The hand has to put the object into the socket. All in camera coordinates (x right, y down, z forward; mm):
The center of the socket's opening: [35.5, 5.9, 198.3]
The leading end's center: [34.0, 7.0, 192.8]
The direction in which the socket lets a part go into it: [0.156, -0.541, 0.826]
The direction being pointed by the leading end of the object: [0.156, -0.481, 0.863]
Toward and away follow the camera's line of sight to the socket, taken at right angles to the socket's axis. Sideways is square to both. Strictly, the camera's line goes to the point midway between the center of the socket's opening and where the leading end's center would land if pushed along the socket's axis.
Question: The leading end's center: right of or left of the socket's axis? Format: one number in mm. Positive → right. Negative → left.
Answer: -0.5
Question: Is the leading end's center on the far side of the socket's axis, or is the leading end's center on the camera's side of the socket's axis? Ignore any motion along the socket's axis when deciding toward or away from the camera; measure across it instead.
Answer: camera's side
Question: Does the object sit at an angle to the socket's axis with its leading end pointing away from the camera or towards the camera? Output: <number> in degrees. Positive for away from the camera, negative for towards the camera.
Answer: +4
